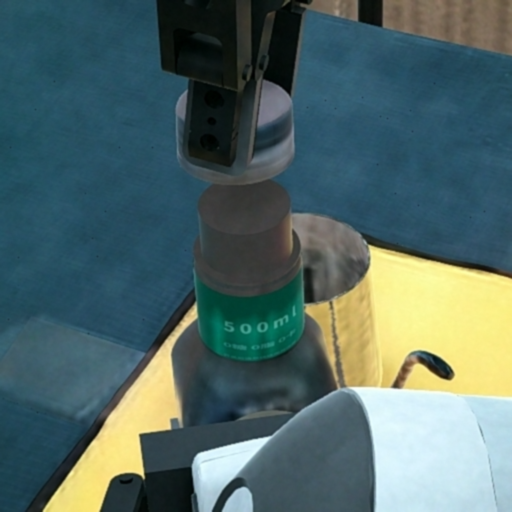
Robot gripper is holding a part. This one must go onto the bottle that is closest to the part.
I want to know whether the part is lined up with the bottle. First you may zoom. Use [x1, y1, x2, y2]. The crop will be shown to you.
[170, 110, 350, 290]
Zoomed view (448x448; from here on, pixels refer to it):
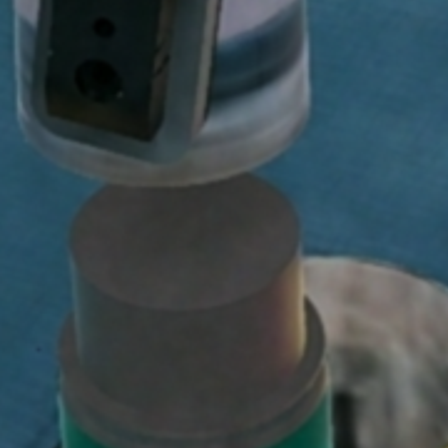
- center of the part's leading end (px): (164, 111)
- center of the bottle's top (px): (184, 233)
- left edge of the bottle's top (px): (67, 241)

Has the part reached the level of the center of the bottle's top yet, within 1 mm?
no
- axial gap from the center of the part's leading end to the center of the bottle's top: 0.0143 m
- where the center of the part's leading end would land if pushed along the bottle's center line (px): (169, 195)

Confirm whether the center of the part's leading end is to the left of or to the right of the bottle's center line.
left

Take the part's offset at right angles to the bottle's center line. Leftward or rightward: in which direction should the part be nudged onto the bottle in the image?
Rightward

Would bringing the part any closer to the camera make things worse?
No

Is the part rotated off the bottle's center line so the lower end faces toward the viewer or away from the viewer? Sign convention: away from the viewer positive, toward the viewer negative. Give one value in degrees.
-6.1
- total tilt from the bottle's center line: 6.2°
